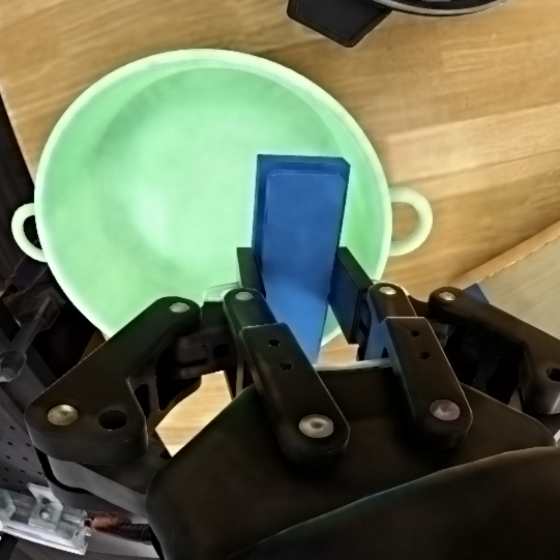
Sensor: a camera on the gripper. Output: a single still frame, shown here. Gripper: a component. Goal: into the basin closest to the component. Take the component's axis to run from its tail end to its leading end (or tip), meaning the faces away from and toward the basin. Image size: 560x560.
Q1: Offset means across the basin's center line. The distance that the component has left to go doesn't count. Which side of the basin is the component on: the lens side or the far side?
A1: the far side
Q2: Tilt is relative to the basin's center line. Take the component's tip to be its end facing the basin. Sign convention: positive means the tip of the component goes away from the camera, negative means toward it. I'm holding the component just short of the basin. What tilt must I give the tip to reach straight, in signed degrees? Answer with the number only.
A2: -3.7
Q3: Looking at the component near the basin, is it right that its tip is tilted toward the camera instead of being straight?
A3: No
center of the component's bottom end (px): [288, 271]
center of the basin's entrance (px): [203, 243]
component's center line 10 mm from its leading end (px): [293, 285]
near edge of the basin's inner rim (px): [214, 60]
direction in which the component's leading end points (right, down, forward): [-0.01, -0.36, 0.93]
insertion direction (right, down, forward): [0.12, -0.40, 0.91]
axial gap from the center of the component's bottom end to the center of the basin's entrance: 8 mm
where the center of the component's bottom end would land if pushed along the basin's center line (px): [288, 261]
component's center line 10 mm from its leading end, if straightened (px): [289, 286]
